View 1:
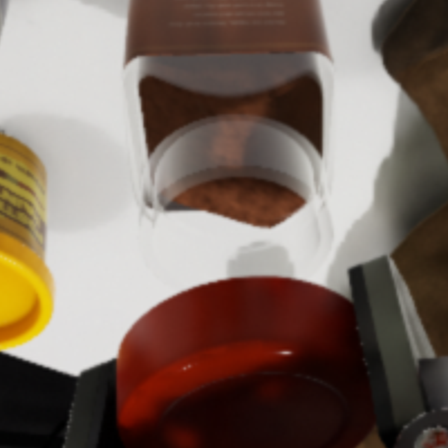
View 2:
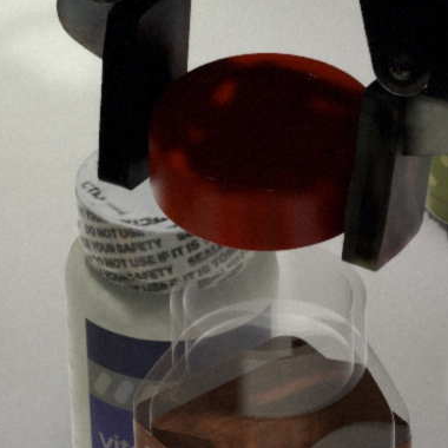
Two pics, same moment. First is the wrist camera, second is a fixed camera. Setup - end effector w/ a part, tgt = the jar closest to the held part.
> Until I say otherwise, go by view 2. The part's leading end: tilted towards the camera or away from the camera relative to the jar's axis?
away
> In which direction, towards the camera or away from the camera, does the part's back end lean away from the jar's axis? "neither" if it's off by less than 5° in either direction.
neither
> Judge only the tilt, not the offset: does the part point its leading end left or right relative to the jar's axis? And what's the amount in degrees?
left, 1°
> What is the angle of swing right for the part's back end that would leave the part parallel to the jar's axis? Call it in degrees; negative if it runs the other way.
-1
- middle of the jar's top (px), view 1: (237, 241)
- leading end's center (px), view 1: (246, 359)
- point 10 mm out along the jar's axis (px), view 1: (239, 280)
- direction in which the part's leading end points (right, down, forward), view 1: [-0.14, -0.79, 0.60]
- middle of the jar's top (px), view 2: (268, 296)
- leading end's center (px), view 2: (266, 177)
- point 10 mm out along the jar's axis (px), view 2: (266, 255)
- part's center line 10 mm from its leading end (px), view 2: (266, 135)
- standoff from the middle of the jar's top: 28.6 mm
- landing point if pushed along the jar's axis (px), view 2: (270, 297)
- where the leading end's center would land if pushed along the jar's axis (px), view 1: (239, 241)
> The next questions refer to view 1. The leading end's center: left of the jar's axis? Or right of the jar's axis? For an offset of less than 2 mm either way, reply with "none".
none
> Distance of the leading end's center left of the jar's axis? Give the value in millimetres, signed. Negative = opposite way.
-0.4
